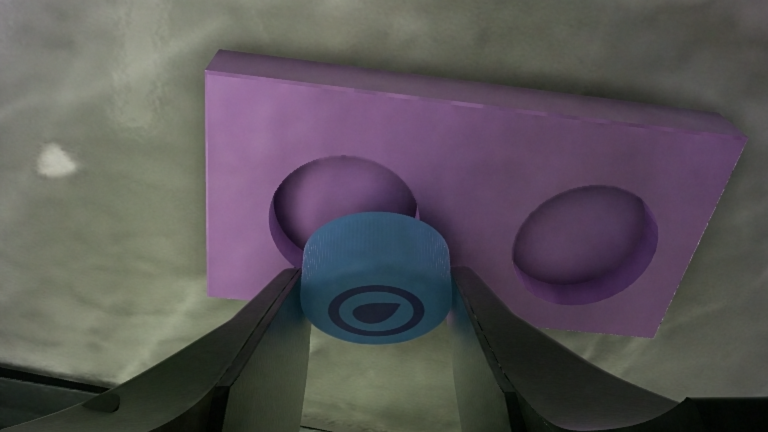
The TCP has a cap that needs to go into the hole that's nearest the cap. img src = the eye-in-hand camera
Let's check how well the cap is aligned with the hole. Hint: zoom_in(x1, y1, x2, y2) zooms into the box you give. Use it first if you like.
zoom_in(190, 0, 610, 420)
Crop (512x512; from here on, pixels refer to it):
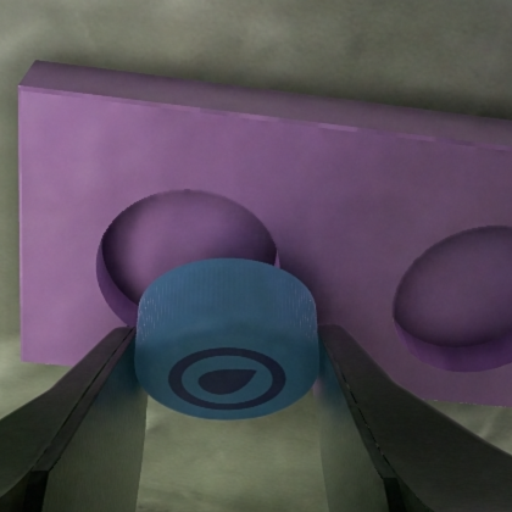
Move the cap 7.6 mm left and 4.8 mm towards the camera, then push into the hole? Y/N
No. Swing the cap's tail end 18° towards the camera, pivoting on its leading end. Then make that move, and push it straight in.
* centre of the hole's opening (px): [188, 272]
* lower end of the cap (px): [227, 315]
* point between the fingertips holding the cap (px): [226, 317]
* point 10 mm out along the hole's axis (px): [186, 301]
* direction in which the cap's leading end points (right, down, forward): [-0.01, -0.76, 0.64]
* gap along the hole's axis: 7.2 mm
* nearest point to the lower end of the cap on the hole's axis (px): [186, 293]
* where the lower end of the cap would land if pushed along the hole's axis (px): [226, 294]
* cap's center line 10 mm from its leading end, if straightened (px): [227, 348]
